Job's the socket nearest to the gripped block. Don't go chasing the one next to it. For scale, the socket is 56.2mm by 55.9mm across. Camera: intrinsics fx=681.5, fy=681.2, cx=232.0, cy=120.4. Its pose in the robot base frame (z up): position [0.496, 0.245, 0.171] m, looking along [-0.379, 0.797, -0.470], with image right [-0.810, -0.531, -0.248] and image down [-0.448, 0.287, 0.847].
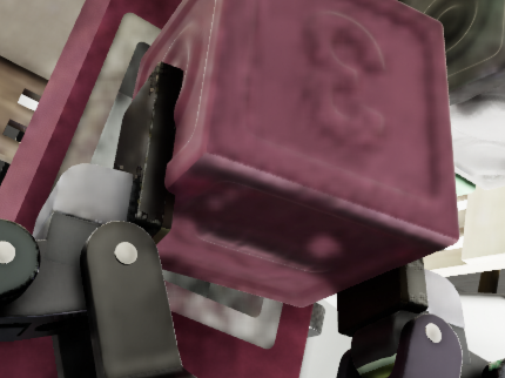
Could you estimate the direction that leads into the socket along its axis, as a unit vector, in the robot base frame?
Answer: [0.00, 1.00, 0.00]
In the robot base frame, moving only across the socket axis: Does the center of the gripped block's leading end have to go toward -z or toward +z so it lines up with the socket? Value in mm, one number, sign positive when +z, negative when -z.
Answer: -2
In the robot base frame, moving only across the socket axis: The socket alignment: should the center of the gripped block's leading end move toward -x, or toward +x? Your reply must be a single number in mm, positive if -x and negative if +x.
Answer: -2
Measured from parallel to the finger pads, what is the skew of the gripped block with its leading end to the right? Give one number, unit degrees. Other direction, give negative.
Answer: 0
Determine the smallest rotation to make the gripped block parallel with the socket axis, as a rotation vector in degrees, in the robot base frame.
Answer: [-7, 0, -6]
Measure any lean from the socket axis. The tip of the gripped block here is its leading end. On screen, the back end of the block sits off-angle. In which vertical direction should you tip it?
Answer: Down
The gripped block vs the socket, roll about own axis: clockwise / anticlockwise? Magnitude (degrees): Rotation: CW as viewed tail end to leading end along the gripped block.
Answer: Anticlockwise, 5°
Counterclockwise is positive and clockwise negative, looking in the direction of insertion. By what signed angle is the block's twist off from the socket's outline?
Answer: +5°
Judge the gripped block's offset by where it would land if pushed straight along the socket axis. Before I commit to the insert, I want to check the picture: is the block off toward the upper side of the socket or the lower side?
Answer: It's off toward the lower side in the picture.
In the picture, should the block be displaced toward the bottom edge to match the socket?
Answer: No
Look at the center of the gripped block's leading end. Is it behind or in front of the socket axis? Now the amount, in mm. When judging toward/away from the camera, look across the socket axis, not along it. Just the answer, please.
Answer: 0 mm
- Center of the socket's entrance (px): [198, 177]
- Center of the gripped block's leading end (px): [217, 181]
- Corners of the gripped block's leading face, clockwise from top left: [138, 59], [310, 126], [301, 310], [95, 253]
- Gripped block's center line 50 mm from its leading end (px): [332, 87]
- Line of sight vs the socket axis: 32°
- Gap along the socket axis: 7 mm
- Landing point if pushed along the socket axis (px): [203, 186]
